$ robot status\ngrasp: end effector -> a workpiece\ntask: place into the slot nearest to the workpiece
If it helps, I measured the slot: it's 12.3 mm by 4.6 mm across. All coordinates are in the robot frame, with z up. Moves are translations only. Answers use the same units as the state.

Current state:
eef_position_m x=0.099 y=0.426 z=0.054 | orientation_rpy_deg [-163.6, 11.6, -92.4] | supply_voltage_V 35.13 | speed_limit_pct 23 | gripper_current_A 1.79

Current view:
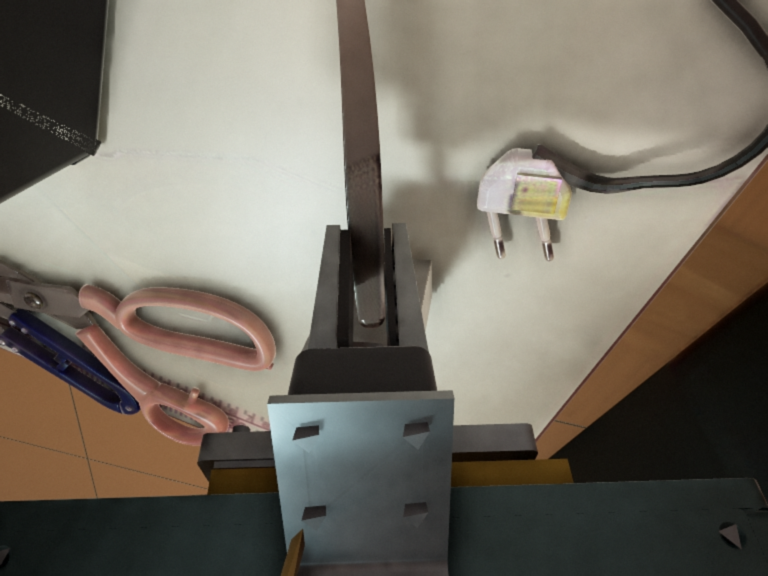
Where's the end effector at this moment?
x=0.099 y=0.426 z=0.054
